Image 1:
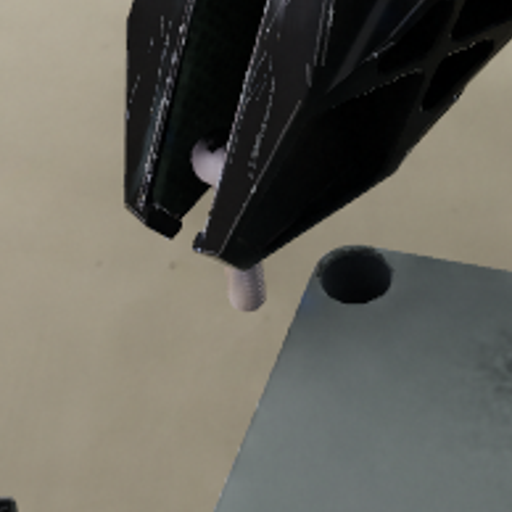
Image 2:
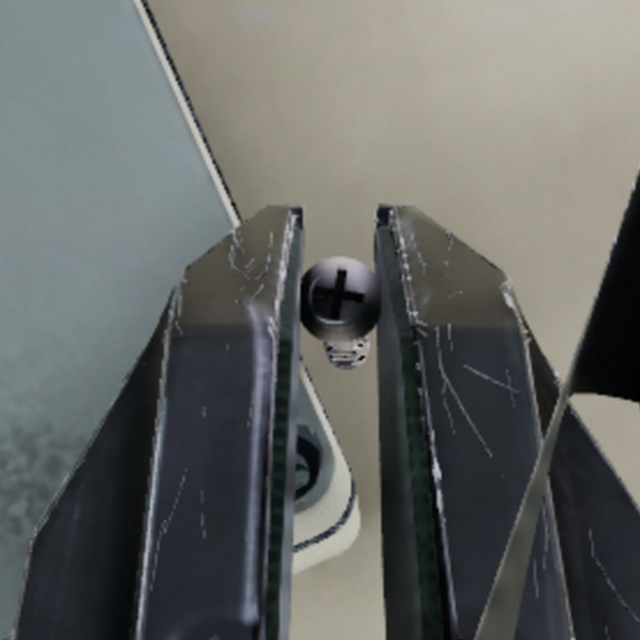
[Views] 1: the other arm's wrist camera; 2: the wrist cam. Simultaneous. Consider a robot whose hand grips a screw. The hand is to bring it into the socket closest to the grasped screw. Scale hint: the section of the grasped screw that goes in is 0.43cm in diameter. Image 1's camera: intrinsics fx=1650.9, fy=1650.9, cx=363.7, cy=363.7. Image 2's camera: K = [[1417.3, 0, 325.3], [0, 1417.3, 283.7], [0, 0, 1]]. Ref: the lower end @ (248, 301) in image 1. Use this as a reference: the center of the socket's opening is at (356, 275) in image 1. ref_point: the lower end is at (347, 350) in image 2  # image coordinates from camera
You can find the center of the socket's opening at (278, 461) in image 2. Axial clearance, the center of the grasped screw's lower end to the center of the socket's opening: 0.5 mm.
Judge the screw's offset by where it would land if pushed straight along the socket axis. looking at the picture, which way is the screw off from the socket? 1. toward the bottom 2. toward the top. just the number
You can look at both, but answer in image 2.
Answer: 2
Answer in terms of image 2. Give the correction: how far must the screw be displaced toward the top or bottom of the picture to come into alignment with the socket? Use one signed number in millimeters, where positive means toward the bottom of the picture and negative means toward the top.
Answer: +10.7 mm
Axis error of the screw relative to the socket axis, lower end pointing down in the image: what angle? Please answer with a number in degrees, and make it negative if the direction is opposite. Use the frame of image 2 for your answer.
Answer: -1
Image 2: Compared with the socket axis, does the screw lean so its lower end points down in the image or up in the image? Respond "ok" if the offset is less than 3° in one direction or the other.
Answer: ok
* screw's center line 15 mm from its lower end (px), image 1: (234, 205)
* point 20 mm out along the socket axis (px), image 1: (347, 145)
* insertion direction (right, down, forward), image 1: [0.04, 0.64, 0.77]
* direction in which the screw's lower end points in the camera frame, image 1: [0.04, 0.65, 0.76]
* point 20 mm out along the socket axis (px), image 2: (256, 430)
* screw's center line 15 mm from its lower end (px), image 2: (342, 318)
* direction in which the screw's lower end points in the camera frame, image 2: [0.05, 0.24, 0.97]
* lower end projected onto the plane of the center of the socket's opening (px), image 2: (348, 351)
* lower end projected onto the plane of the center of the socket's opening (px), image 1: (248, 304)
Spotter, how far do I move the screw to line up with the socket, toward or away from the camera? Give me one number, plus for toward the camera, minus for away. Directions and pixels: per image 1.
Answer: -2.6 mm
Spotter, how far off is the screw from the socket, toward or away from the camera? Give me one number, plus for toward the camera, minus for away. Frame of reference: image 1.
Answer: +2.6 mm
